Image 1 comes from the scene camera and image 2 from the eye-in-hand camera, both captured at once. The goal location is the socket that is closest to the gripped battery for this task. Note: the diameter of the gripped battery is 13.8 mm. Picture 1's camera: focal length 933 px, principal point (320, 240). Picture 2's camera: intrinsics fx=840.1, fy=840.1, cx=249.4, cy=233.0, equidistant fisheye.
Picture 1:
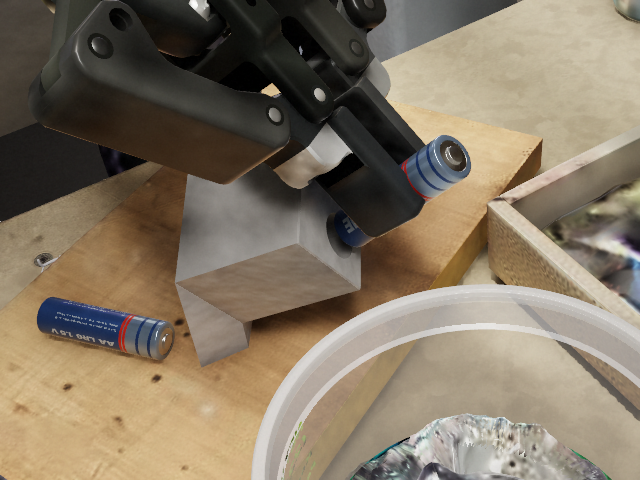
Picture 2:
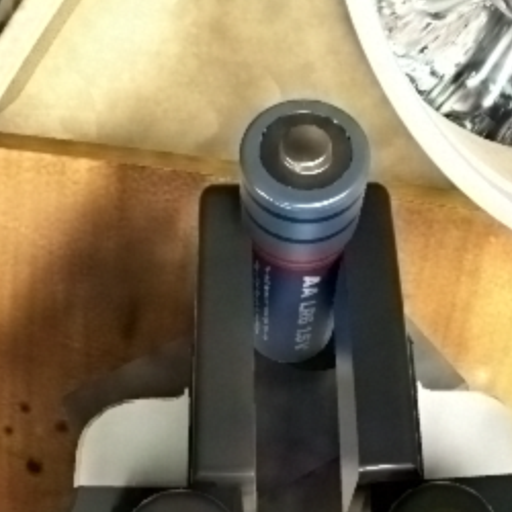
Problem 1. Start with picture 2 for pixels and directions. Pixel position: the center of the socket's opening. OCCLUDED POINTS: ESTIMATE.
(319, 332)

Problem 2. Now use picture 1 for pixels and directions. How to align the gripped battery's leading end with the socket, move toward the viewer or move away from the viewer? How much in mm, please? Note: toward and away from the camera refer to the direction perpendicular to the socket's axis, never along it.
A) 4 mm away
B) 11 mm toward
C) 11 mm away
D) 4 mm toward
D

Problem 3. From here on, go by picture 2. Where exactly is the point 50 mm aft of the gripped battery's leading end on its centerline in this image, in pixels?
(305, 145)

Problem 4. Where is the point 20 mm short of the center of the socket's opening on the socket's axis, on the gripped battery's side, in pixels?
(299, 242)

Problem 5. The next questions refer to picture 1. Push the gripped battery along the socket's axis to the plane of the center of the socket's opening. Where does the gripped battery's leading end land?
(344, 229)

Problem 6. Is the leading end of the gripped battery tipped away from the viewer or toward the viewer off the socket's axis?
Away

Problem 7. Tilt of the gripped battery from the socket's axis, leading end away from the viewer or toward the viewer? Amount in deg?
Away, 19 degrees

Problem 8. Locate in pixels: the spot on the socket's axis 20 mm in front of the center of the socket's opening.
(395, 217)

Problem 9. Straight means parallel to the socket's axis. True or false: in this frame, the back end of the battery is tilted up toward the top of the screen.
True

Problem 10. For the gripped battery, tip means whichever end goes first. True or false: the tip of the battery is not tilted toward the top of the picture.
True

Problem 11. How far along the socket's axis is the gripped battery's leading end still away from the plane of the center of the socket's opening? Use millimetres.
2 mm

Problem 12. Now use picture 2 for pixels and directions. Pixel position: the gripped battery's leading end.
(288, 322)

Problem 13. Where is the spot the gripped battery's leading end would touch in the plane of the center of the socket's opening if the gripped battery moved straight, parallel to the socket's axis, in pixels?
(291, 331)

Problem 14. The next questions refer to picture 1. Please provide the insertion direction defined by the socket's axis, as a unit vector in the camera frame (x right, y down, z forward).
[-0.83, 0.27, 0.49]

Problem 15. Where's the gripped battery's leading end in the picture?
(350, 227)

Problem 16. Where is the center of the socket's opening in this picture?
(339, 235)

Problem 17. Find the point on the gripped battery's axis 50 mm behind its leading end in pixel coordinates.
(455, 154)

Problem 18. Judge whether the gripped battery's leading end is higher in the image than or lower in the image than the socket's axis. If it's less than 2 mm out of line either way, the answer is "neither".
neither

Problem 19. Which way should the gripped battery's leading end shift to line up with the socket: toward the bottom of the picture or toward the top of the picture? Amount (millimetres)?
Down, 1 mm

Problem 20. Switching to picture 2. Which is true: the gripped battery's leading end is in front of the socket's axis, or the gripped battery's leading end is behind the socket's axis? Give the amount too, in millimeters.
Behind, 2 mm

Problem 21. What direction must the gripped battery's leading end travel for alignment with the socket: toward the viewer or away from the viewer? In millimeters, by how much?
Toward, 2 mm
